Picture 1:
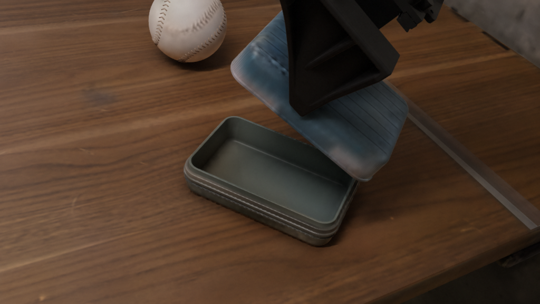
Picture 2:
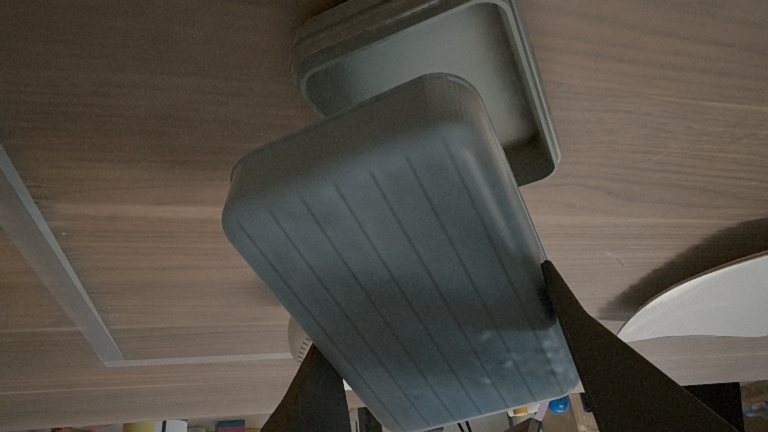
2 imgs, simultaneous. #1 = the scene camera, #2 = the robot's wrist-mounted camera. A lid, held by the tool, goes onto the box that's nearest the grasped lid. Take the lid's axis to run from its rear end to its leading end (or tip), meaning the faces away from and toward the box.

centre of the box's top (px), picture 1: [276, 164]
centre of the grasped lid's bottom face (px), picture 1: [316, 99]
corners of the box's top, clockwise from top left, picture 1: [229, 112], [362, 165], [332, 228], [182, 163]
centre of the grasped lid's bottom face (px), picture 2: [418, 263]
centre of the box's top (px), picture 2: [446, 135]
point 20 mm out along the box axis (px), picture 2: [455, 177]
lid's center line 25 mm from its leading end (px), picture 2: [419, 321]
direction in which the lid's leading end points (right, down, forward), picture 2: [0.03, -0.60, 0.80]
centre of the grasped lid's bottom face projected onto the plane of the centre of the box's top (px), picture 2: [396, 128]
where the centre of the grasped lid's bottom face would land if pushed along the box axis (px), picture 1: [301, 160]
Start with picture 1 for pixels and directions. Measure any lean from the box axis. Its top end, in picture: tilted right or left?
right
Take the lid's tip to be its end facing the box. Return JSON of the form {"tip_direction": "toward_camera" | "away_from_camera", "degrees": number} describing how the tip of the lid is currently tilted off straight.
{"tip_direction": "away_from_camera", "degrees": 8}
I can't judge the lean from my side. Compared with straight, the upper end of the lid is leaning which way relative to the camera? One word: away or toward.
toward
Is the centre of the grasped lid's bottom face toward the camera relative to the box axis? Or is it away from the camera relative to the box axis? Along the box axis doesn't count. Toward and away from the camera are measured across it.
away
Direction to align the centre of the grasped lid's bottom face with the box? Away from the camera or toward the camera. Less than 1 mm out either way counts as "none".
toward
